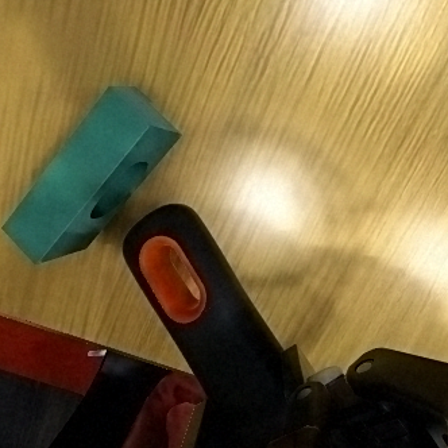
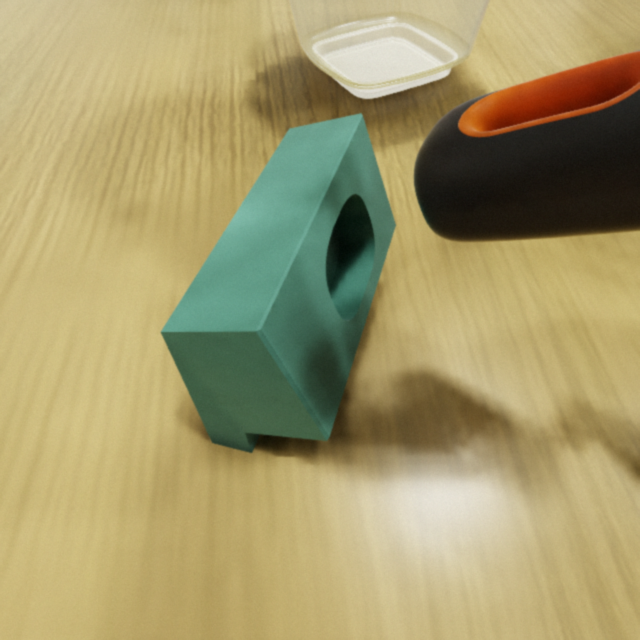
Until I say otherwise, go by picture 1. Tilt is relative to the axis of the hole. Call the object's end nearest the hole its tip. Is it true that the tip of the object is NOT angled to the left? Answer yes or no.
yes

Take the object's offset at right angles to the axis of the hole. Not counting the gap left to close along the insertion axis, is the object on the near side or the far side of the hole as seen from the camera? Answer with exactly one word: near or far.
near

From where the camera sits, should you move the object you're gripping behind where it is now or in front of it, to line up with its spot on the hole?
Behind

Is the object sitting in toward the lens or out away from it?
in
